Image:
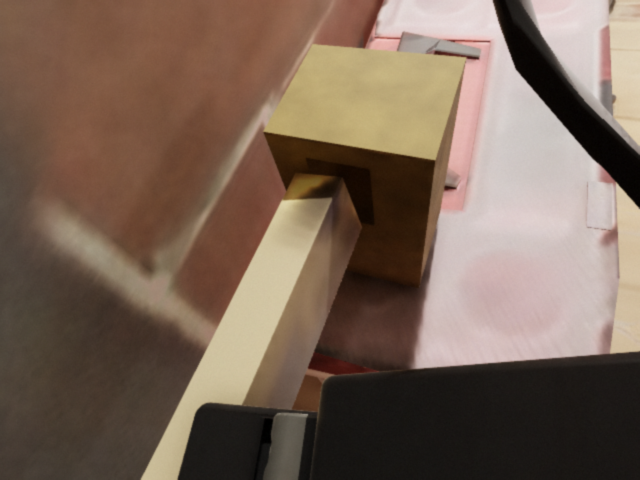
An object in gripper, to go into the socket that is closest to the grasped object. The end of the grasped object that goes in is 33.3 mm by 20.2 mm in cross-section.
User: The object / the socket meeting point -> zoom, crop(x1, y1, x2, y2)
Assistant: crop(140, 20, 510, 390)
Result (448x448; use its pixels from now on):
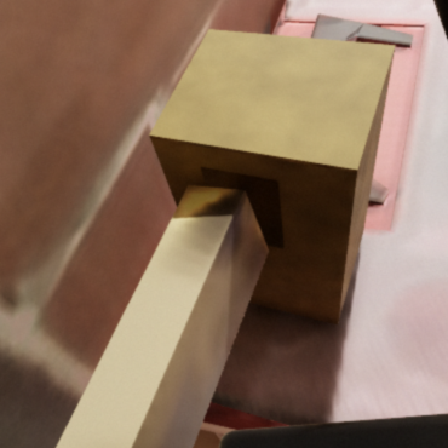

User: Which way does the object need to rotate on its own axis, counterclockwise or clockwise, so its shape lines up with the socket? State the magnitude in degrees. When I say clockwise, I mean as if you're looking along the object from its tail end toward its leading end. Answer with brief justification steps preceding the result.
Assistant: Across its leading end, its midline runs from (205, 216) to (258, 222)
Matched to the socket, that would run from (204, 213) to (259, 225)
So it's rolled about 10° counterclockwise
So: clockwise, 10°

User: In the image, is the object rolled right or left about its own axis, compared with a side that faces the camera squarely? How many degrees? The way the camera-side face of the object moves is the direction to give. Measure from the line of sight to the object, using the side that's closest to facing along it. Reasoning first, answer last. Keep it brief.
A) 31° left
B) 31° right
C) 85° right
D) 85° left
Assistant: Across its leading end, its midline runs from (205, 216) to (258, 222)
Square to the camera, that would run from (204, 207) to (258, 231)
So it's rolled about 31° left
So: A

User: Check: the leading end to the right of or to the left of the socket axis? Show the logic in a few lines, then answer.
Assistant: Leading end at (231, 219), socket at (245, 211)
Gap along the axis ≈ 3.4 mm
Pushed straight in, it lands at (234, 211)
Its miss has a component of 9.6 px left
Scale that way ≈ 2.93 px/mm
Offset = 9.6 / 2.93 = 3.3 mm
So: left

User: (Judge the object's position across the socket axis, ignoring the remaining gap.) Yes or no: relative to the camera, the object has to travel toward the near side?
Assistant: Yes

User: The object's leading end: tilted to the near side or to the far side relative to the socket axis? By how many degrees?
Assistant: 0°

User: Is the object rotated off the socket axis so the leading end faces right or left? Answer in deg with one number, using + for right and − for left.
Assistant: 1

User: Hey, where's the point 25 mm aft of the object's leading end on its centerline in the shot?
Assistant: (204, 281)

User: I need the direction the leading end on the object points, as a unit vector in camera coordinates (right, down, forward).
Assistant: [0.36, -0.83, 0.43]

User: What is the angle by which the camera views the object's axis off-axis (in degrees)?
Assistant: 59°

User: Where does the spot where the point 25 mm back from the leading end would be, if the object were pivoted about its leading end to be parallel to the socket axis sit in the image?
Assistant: (205, 281)

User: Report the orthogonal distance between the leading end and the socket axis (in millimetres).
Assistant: 4.4 mm

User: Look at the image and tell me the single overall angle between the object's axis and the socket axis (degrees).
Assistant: 1°
